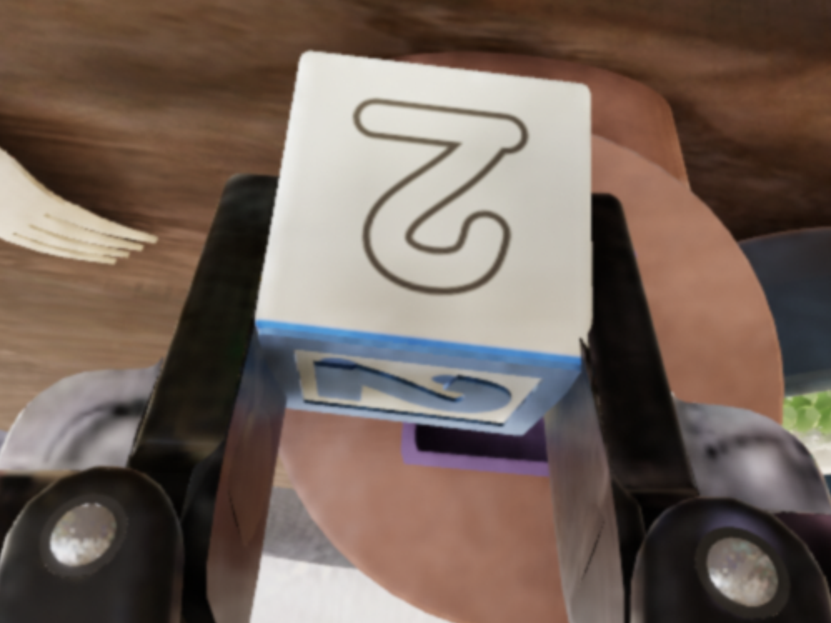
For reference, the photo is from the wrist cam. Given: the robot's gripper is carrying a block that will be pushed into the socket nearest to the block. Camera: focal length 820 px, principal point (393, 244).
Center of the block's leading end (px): (411, 303)
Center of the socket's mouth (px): (523, 350)
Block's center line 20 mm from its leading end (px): (426, 237)
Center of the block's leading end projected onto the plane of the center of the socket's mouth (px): (406, 342)
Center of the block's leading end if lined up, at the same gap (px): (552, 313)
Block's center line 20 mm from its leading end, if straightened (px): (418, 252)
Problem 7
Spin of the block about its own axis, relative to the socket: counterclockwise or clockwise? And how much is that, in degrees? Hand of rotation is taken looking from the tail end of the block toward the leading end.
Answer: 1.5 degrees clockwise
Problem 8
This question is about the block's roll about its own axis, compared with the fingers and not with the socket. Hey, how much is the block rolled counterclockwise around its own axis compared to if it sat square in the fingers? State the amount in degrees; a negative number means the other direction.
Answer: -2.3
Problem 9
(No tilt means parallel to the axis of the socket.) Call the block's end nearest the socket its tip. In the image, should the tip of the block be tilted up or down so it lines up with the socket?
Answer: up
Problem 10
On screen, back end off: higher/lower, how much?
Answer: Higher, 5.2°
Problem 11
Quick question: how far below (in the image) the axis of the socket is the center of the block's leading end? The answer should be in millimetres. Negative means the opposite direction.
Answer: -1.2
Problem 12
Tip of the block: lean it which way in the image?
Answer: Right
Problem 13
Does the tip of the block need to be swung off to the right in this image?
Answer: Yes.
